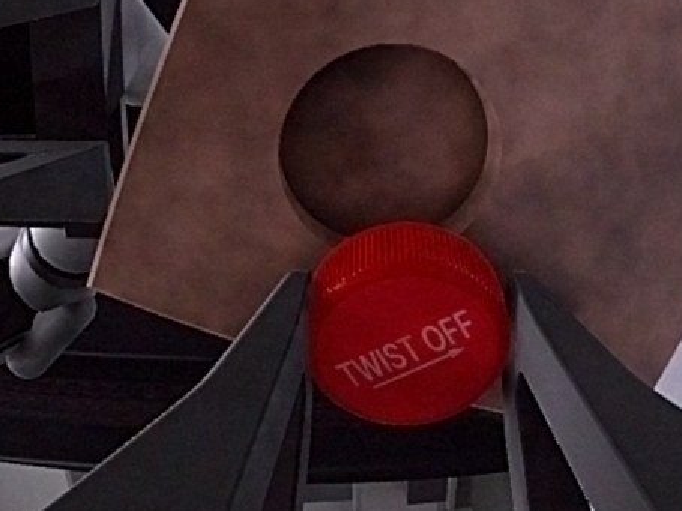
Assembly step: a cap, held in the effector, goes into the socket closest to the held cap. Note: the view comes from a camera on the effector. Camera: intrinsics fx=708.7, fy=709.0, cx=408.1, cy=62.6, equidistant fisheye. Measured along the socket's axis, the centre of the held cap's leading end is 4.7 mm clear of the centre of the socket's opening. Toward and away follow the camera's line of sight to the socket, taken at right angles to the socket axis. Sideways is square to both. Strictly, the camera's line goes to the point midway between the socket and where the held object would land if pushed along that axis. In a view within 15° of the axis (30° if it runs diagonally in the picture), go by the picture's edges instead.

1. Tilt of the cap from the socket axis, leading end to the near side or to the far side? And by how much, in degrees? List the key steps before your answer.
Leading end at (404, 307)
10 mm back along its center line: (406, 343)
If it were straight, that would be at (415, 339)
The difference has a component of 0.8 px to the far side
At about 5.87 px/mm, that's 0.8 / 5.87 = 0.1 mm
Its tail end leans asin(0.1 / 10) = 1° that way, so its leading end points to the near side
So: 1 degree to the near side

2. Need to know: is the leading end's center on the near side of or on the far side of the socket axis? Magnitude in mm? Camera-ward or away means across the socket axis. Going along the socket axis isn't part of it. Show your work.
Leading end at (404, 307), socket at (392, 156)
Gap along the axis ≈ 4.7 mm
Pushed straight in, it lands at (399, 294)
Its miss has a component of 131.0 px to the far side
Scale that way ≈ 5.91 px/mm
Offset = 131.0 / 5.91 = 22.2 mm
So: 22.2 mm to the far side

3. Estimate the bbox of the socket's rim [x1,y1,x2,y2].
[278, 43, 501, 260]

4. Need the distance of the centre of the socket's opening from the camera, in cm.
10.7 cm

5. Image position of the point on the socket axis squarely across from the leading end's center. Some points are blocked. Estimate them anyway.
(396, 164)
